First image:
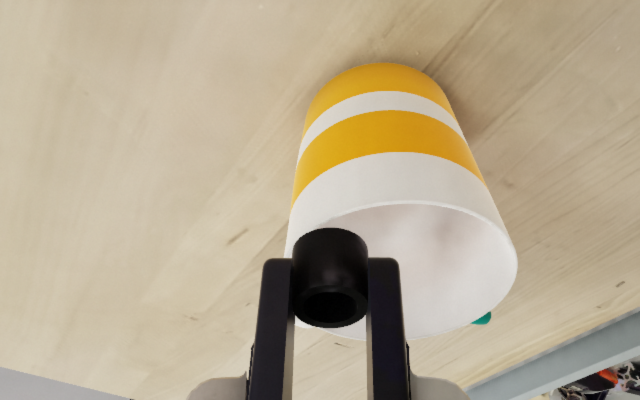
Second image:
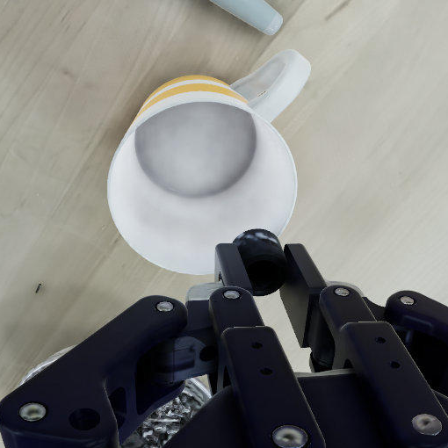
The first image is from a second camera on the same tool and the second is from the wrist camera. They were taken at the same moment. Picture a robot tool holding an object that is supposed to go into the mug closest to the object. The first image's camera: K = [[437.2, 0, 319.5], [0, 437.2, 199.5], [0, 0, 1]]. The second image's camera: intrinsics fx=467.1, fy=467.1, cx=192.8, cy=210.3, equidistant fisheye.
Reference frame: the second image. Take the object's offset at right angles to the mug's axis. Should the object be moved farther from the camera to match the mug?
No
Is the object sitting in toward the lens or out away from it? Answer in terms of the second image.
out
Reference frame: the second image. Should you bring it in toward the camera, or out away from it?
In toward the camera
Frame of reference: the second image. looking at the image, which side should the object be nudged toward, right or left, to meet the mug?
left
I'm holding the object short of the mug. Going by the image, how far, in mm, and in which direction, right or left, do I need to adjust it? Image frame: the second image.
15 mm, left
